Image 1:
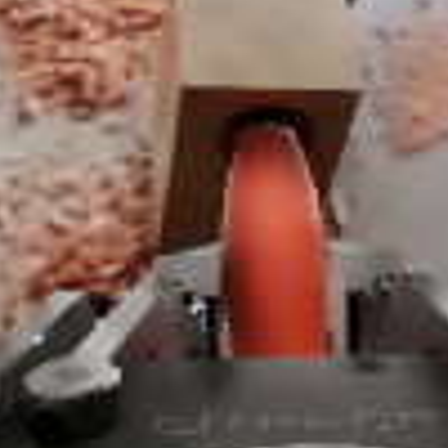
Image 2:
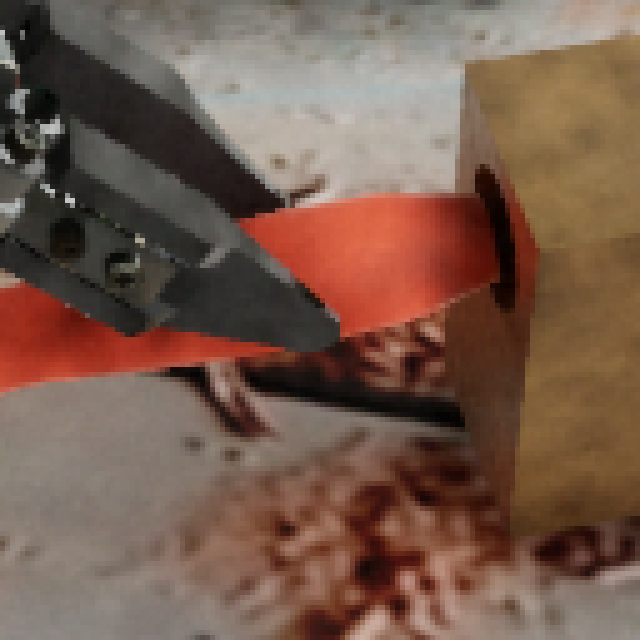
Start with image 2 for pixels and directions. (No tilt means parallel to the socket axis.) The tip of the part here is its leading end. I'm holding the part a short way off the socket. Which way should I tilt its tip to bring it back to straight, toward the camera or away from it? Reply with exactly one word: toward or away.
away

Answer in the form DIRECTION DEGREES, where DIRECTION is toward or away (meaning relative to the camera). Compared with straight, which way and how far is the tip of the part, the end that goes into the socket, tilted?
toward 6

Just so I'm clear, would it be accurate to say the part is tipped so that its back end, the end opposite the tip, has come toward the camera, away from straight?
No

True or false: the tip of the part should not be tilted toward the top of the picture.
True

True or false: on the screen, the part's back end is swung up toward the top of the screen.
False

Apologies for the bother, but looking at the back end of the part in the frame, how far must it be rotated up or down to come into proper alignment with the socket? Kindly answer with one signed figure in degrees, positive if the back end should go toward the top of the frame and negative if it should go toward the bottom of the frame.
+2°
